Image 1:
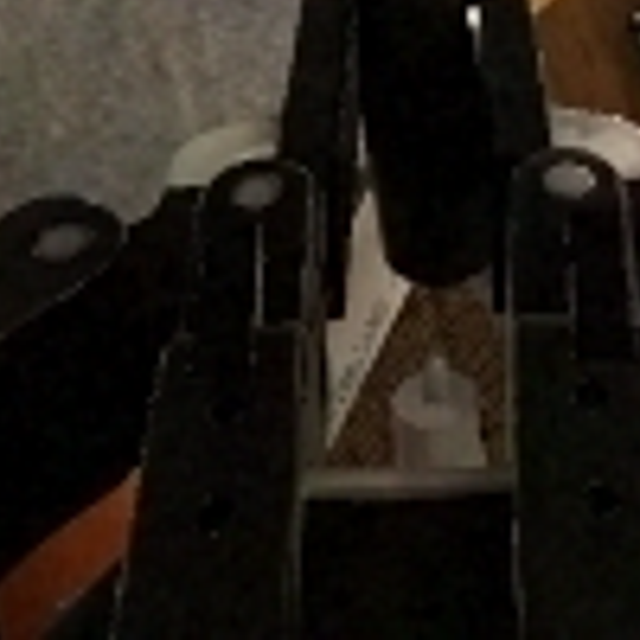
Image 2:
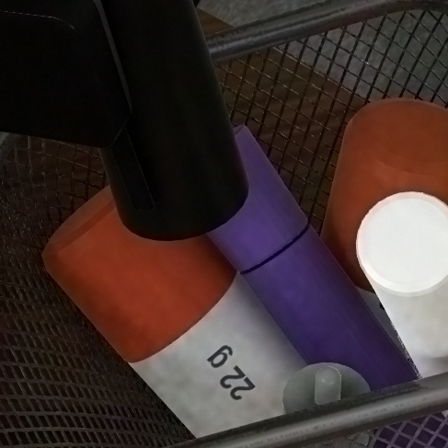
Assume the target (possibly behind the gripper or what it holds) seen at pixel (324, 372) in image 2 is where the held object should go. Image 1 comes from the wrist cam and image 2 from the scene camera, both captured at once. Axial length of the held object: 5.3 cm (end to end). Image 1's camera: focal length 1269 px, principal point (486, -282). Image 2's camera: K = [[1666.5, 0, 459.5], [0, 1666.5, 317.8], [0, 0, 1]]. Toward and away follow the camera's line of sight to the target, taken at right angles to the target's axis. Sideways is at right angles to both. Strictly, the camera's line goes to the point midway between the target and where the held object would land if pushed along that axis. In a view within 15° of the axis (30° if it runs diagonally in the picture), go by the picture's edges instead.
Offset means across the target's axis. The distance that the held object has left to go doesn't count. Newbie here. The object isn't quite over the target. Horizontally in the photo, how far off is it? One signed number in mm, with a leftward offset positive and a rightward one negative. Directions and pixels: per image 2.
+7 mm
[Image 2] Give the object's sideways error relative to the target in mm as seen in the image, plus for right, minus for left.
-7 mm
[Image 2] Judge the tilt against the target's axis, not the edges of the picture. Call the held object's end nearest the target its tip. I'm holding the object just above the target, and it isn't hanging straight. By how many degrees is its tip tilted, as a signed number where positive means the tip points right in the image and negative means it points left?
-8.7°
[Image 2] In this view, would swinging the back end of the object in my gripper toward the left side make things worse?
No
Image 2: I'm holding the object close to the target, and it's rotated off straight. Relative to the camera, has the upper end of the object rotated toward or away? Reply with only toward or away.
away
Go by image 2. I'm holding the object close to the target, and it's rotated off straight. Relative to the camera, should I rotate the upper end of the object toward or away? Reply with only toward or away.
toward
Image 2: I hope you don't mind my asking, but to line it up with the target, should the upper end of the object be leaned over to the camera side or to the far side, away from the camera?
Camera side
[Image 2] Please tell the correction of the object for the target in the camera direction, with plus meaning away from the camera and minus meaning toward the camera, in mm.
-4 mm
